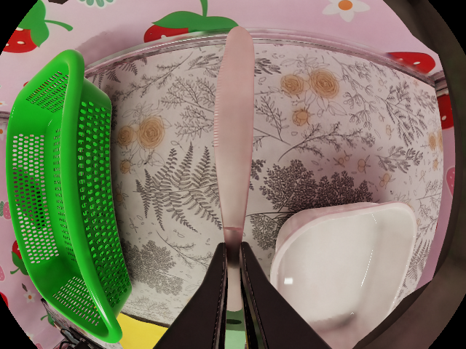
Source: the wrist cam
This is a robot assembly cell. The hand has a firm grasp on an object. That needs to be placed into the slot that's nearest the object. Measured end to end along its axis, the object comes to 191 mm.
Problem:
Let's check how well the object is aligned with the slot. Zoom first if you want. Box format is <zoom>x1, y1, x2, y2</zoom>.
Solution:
<zoom>180, 239, 290, 349</zoom>
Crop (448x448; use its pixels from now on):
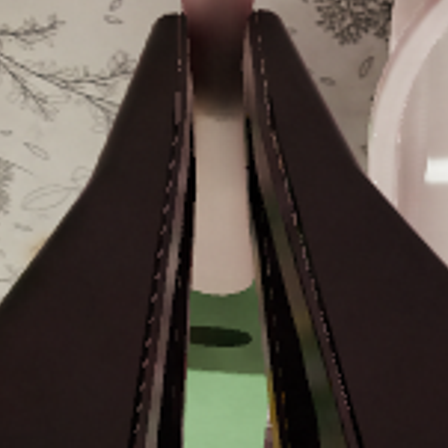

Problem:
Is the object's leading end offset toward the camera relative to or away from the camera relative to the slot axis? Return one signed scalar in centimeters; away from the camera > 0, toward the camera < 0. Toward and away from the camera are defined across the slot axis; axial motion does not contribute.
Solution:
-0.50

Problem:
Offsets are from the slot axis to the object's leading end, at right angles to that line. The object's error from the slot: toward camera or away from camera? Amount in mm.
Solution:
Toward camera, 5.0 mm.

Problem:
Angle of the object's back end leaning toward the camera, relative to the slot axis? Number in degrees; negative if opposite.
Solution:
+17

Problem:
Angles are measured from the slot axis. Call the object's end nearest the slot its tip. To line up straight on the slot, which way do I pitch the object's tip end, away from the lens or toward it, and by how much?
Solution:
Toward the lens, 17°

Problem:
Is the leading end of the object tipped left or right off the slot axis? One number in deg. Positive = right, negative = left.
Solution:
0

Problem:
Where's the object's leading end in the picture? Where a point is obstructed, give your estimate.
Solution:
(214, 291)

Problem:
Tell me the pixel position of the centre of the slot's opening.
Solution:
(213, 336)

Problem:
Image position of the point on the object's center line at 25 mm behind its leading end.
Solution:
(215, 238)

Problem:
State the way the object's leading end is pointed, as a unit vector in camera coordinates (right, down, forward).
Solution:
[-0.01, 0.93, 0.36]

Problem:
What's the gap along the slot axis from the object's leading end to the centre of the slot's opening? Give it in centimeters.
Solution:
2.24 cm

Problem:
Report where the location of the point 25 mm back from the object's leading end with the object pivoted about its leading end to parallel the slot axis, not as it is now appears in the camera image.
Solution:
(216, 210)

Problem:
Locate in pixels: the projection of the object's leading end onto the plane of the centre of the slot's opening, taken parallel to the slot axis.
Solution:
(213, 351)

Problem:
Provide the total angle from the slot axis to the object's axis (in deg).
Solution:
17°
